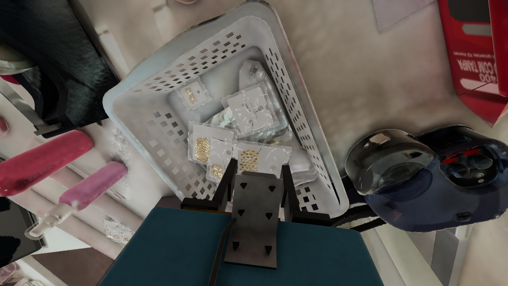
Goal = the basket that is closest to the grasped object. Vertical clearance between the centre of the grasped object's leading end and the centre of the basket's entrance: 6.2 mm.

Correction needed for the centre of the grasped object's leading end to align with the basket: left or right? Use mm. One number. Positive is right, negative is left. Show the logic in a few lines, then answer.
Leading end at [262, 167], basket at [235, 161]
Gap along the axis ≈ 6.2 mm
Pushed straight in, it lands at [262, 164]
Its miss has a component of 27.3 px right
Scale that way ≈ 0.9 px/mm
Offset = 27.3 / 0.9 = 30.3 mm
So: -30.3
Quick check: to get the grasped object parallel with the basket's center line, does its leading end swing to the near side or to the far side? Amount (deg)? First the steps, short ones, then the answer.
If it were straight, the grasped object would be seen about 35° from end-on
It's seen about 35° from end-on
Its back end leans 35 - 35 = 0°
So: 0 degrees
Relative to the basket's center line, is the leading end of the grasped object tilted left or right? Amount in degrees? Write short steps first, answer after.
Leading end at [262, 167]
10 mm back along its center line: [261, 173]
If it were straight, that would be at [261, 172]
The difference has a component of 0.1 px left
At about 0.97 px/mm, that's 0.1 / 0.97 = 0.1 mm
Its back end leans asin(0.1 / 10) = 1° that way, so its leading end points right
So: right, 1 degree
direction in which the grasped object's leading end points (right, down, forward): [0.11, -0.47, 0.88]
